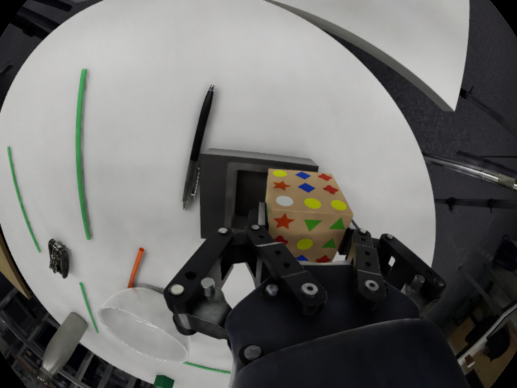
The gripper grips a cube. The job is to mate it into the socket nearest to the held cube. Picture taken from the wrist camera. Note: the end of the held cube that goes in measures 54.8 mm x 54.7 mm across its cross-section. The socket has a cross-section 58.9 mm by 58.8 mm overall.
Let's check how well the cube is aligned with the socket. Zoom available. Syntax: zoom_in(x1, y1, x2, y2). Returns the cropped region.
zoom_in(180, 70, 420, 310)
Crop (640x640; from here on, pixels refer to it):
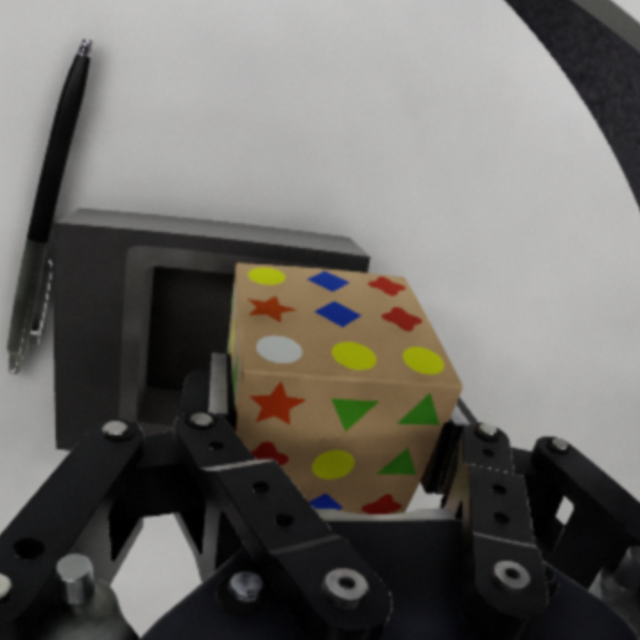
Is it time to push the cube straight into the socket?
No. Swing the cube's tail end 3° right and 12° towards the camera, pivoting on its leading end. Turn it 2° clockwise, as seen from its tail end. Shift the cube 29.1 mm left and 2.8 mm away from the camera. Then guide it straight in.
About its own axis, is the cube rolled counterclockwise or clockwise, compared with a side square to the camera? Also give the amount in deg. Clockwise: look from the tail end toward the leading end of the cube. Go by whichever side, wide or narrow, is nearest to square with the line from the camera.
19° clockwise
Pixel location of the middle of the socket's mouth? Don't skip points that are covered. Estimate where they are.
(225, 357)
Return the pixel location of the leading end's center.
(310, 339)
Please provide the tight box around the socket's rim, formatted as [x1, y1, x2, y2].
[135, 264, 324, 437]
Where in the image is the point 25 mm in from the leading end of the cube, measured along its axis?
(319, 388)
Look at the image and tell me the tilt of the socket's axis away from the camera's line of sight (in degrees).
24
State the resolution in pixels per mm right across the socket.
2.9
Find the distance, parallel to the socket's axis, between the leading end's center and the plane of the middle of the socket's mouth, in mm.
5.4 mm
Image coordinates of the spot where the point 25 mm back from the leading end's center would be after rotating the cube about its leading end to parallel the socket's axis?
(322, 372)
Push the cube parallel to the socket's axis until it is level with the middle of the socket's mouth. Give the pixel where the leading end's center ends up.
(307, 333)
